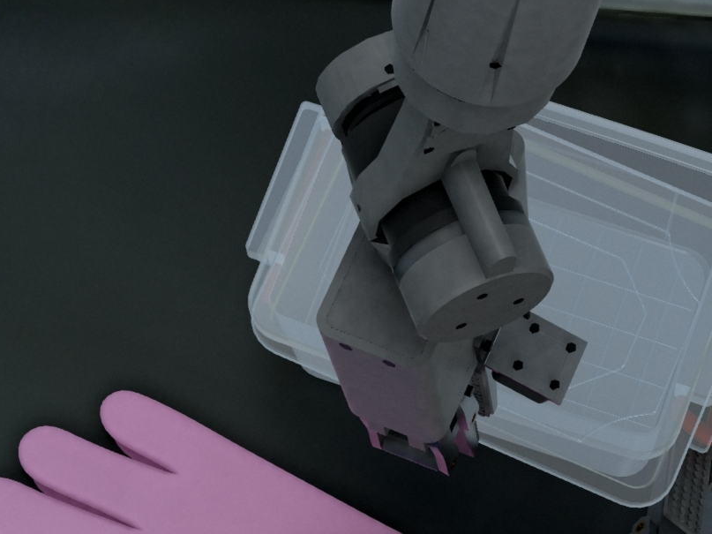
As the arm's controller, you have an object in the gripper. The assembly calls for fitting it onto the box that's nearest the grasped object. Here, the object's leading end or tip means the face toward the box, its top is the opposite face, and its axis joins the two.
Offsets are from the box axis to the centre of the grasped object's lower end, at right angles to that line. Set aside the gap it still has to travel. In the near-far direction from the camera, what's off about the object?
It's too near the camera.
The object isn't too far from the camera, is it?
No, it isn't.
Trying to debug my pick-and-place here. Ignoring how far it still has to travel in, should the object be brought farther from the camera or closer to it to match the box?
Farther
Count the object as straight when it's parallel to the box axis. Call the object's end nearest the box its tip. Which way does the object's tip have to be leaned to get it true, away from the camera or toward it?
Toward
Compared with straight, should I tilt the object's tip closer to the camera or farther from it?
Closer to the camera.
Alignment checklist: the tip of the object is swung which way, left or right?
left
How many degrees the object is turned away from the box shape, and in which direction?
3° clockwise
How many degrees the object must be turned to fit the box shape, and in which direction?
3° counterclockwise
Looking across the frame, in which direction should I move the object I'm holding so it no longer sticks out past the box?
To the left.
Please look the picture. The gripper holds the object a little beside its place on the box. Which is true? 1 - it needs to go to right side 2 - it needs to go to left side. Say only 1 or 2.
2
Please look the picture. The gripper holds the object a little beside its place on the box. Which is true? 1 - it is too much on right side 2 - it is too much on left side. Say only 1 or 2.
1
